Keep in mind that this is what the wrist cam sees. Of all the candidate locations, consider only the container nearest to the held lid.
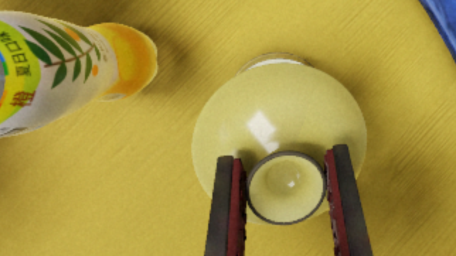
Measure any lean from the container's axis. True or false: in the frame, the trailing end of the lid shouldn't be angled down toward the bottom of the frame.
True
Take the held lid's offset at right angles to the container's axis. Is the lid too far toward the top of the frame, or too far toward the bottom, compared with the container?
Too far toward the top
